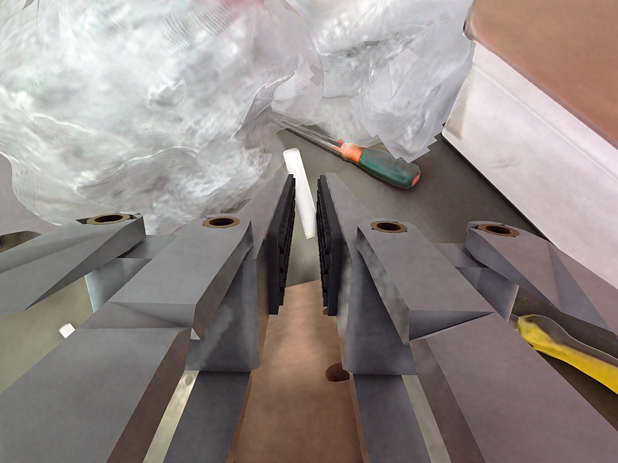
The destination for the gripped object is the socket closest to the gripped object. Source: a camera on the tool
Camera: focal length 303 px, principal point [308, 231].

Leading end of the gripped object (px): [314, 237]
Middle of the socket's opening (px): [333, 309]
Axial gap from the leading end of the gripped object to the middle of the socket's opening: 35 mm
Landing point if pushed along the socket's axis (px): [334, 312]
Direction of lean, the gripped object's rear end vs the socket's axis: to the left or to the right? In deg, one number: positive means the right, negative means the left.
-1
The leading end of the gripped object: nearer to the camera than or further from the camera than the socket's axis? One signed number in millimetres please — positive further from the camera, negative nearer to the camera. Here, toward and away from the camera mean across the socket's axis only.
-4
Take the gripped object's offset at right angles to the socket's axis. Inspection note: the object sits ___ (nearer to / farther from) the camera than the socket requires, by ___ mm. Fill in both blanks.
Nearer to, 4 mm
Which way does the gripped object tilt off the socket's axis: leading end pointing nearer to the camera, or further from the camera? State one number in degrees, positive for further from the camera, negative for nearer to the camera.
-8
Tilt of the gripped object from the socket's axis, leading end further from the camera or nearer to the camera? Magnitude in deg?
Nearer, 8 degrees
